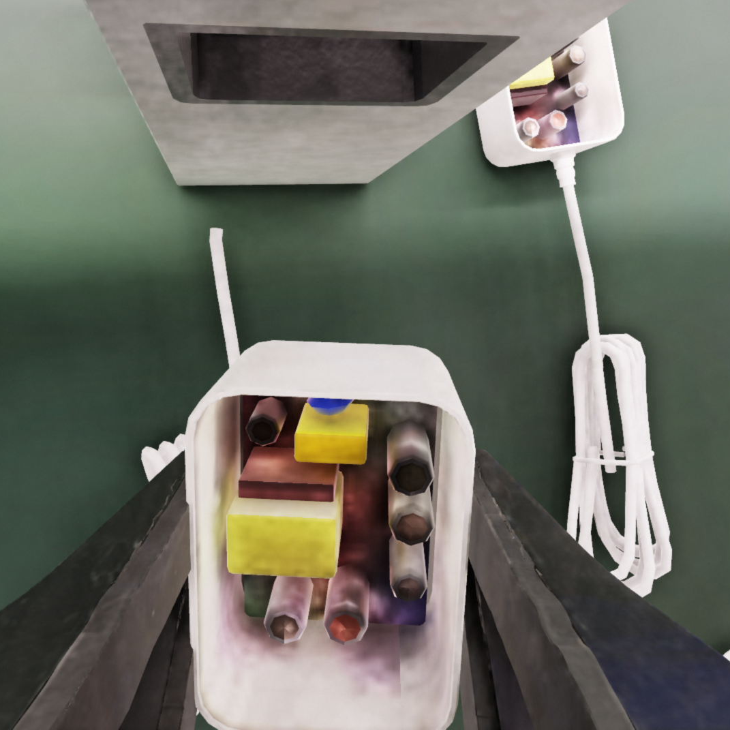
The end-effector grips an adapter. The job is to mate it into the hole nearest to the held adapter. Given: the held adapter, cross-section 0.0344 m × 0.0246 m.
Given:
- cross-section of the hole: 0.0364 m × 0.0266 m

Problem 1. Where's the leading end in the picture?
x=337, y=359
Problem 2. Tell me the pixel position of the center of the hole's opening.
x=322, y=74
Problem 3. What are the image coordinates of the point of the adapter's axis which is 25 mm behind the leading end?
x=333, y=528
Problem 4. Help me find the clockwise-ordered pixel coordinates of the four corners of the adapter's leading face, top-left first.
x=248, y=331, x=436, y=338, x=453, y=395, x=206, y=385
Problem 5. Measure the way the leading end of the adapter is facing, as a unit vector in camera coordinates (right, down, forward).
[0.03, -0.98, -0.20]
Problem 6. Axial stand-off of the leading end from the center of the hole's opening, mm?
38 mm
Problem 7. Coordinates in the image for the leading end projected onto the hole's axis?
x=334, y=357
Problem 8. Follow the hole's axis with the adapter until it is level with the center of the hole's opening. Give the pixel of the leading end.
x=325, y=69
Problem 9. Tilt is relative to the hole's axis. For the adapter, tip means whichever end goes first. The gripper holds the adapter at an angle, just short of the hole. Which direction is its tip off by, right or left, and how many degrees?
Right, 4 degrees
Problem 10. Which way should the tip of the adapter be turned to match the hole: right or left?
Left
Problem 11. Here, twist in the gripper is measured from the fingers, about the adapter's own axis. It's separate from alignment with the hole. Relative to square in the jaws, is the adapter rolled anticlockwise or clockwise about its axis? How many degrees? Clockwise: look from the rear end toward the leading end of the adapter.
Anticlockwise, 3 degrees
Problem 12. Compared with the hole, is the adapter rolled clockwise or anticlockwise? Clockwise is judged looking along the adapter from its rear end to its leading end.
Anticlockwise
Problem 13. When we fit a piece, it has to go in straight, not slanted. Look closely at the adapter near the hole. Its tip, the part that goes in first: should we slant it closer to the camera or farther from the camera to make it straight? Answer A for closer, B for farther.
B
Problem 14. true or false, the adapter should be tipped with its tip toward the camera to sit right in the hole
false
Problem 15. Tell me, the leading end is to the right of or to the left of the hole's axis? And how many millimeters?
0 mm
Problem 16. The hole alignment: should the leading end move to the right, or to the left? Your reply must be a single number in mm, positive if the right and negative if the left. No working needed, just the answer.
0
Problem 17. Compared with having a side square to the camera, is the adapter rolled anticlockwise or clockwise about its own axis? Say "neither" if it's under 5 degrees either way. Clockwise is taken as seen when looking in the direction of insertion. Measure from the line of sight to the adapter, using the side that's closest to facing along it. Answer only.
neither
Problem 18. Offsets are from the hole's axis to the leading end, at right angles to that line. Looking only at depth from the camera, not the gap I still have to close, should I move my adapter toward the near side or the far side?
Toward the far side.
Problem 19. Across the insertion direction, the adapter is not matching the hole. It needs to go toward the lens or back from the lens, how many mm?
Back from the lens, 2 mm.
